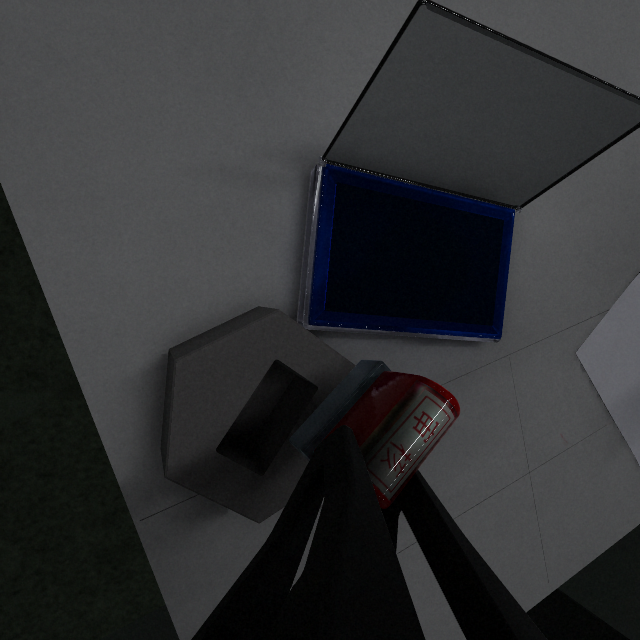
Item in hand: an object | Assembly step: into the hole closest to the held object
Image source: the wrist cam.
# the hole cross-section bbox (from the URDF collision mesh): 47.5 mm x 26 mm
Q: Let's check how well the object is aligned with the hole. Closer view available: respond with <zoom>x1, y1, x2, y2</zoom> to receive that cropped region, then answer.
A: <zoom>170, 180, 520, 530</zoom>
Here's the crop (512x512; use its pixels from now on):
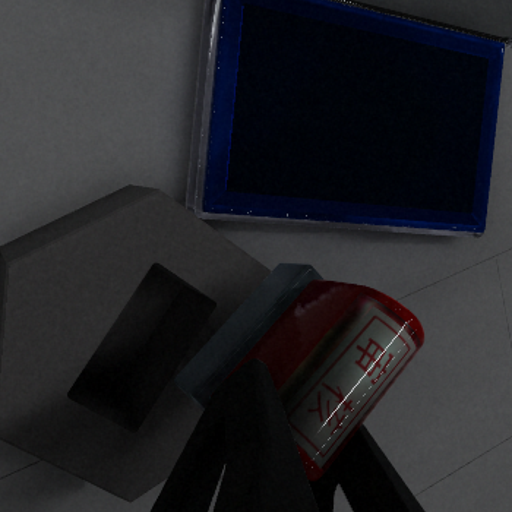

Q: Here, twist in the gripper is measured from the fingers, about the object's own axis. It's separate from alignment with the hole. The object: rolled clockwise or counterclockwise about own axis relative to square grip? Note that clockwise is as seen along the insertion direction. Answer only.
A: clockwise

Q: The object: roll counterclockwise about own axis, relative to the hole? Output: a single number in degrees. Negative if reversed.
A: -13

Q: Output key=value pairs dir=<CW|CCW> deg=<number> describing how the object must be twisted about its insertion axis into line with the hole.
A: dir=CCW deg=13

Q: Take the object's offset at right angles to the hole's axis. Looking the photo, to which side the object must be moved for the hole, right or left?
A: Left

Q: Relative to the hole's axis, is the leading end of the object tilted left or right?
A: right

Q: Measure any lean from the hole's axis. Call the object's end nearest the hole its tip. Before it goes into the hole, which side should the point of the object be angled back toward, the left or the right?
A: It should be angled back toward the left.

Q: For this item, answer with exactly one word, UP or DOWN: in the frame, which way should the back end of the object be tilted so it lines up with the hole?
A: DOWN

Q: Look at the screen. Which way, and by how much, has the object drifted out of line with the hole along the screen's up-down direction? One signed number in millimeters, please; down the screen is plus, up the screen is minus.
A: -5.4 mm

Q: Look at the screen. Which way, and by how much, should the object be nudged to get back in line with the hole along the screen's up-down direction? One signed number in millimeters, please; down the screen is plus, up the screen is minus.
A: +5.4 mm
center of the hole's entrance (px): [145, 347]
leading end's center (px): [256, 347]
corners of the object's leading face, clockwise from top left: [281, 260], [332, 317], [230, 439], [171, 380]
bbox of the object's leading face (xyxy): [171, 260, 332, 439]
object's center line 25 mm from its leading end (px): [296, 363]
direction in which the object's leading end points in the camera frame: [-0.33, 0.07, 0.94]
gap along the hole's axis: 29.2 mm
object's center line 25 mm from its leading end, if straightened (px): [302, 376]
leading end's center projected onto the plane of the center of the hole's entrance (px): [215, 322]
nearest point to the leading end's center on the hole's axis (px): [176, 378]
